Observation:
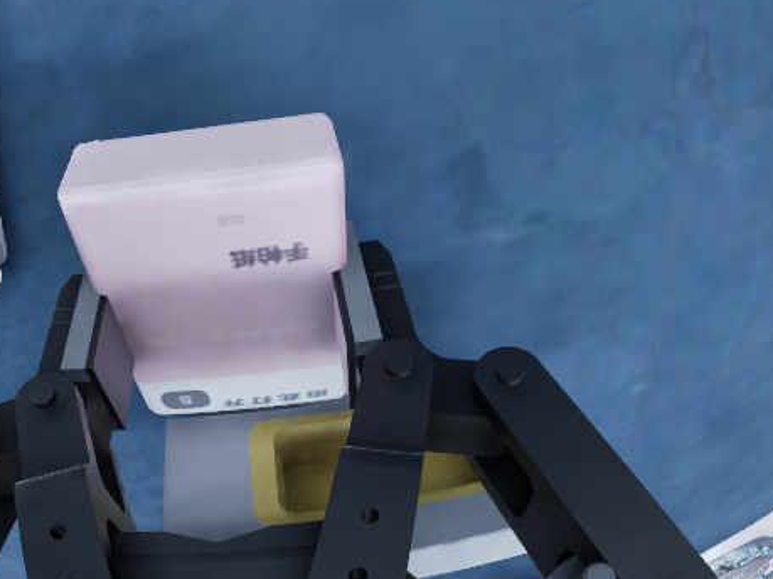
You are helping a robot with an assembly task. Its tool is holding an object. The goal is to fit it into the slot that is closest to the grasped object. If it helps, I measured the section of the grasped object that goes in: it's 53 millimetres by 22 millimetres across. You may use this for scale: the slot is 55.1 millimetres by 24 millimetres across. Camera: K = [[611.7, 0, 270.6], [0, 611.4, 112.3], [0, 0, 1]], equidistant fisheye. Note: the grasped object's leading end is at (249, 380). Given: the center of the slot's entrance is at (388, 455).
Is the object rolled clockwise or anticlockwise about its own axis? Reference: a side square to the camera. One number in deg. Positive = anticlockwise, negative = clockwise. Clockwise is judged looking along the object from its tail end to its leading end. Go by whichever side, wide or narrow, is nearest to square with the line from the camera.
-9.8

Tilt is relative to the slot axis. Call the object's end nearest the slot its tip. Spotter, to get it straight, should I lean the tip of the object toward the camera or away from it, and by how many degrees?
Away from the camera, 5.1°

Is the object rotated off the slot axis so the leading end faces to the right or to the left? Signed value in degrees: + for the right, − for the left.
0.1

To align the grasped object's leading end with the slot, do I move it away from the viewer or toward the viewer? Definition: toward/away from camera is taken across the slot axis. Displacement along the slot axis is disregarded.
Toward

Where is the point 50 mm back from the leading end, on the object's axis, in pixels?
(215, 244)

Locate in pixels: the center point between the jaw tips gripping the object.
(225, 278)

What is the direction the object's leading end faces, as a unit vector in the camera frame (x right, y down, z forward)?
[0.12, 0.86, 0.49]

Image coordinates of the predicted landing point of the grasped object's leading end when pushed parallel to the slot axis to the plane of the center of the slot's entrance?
(249, 382)

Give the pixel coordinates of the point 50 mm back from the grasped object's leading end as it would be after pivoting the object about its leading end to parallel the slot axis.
(215, 259)
